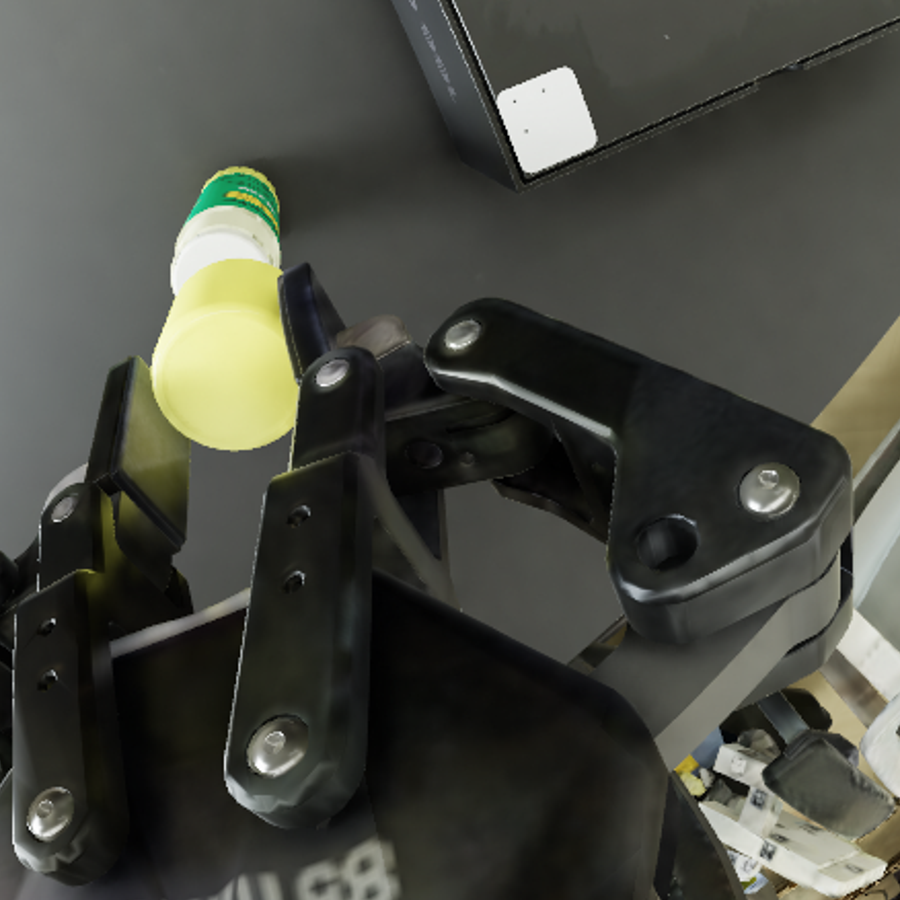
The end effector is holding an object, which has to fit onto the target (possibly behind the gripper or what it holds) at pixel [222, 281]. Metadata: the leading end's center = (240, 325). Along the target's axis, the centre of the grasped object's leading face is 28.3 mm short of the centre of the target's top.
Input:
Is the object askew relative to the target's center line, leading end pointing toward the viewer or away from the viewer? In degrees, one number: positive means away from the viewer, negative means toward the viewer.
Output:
-3

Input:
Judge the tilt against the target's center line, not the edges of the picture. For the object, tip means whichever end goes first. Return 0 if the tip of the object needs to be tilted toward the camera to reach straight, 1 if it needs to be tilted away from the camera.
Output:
1

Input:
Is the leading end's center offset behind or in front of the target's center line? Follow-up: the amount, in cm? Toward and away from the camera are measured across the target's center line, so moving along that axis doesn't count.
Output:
Behind, 0.1 cm
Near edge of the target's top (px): (229, 233)
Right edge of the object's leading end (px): (310, 337)
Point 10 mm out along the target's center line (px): (219, 292)
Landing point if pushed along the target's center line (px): (244, 290)
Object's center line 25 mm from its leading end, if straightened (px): (236, 367)
